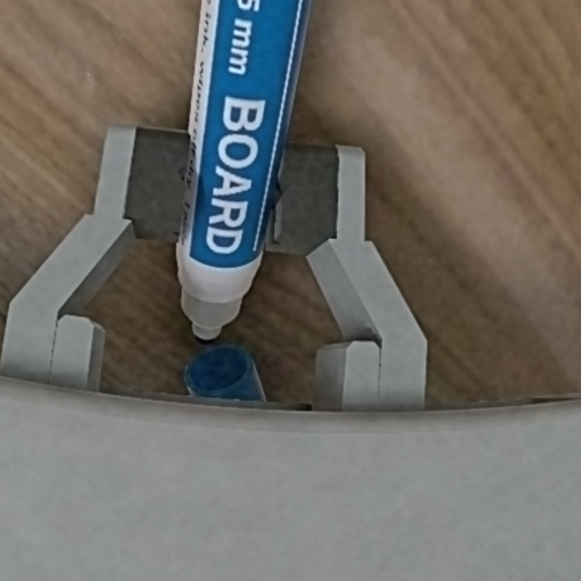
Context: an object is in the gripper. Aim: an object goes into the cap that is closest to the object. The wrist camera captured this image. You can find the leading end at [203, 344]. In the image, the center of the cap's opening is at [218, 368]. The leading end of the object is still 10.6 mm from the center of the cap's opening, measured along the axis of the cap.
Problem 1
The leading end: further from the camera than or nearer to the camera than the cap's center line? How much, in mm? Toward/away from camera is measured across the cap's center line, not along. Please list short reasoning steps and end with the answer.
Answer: Leading end at [203, 344], cap at [218, 368]
Gap along the axis ≈ 10.6 mm
Pushed straight in, it lands at [214, 374]
Its miss has a component of 3.9 px nearer to the camera
Scale that way ≈ 2.76 px/mm
Offset = 3.9 / 2.76 = 1.4 mm
Answer: Nearer, 1.4 mm
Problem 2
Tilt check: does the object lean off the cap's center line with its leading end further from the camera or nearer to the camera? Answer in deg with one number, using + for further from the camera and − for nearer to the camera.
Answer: 14
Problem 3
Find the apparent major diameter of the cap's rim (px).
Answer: 59 px
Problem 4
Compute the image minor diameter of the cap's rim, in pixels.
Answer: 39 px
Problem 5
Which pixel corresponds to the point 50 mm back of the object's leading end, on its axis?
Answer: [230, 180]
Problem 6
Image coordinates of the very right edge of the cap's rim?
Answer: [246, 358]
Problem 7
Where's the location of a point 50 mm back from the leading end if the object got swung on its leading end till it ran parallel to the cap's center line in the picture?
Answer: [139, 165]
